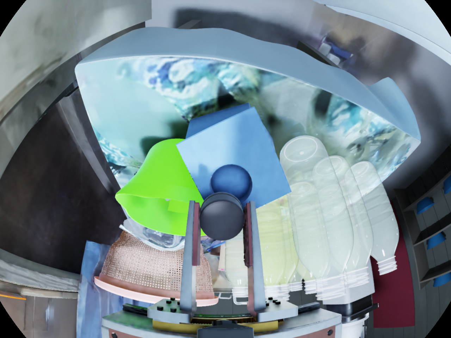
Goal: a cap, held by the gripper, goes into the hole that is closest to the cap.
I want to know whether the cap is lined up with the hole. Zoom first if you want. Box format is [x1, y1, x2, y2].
[140, 110, 290, 260]
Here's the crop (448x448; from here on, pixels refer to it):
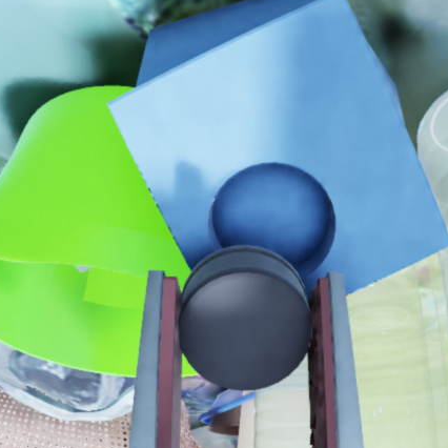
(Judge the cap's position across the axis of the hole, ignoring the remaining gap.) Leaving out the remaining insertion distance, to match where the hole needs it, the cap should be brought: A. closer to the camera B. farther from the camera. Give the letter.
A
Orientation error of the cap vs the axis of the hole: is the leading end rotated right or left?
Left
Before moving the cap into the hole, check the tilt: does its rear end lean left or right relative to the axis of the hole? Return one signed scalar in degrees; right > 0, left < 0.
+3.2
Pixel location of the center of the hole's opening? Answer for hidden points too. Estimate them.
[271, 226]
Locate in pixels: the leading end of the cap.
[243, 304]
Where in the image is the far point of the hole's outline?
[269, 286]
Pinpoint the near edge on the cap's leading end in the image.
[245, 244]
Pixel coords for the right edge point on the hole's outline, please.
[335, 228]
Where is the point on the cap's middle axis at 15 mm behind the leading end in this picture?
[244, 326]
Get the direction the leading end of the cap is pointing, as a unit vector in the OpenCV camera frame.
[-0.04, -0.14, 0.99]
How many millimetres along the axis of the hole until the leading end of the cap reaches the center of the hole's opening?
Can't tell exactly from nearly end-on: roughly 0 to 9 mm. A side view would help.
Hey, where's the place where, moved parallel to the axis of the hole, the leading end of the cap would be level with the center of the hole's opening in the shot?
[244, 297]
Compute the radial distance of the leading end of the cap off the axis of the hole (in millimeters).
21.8
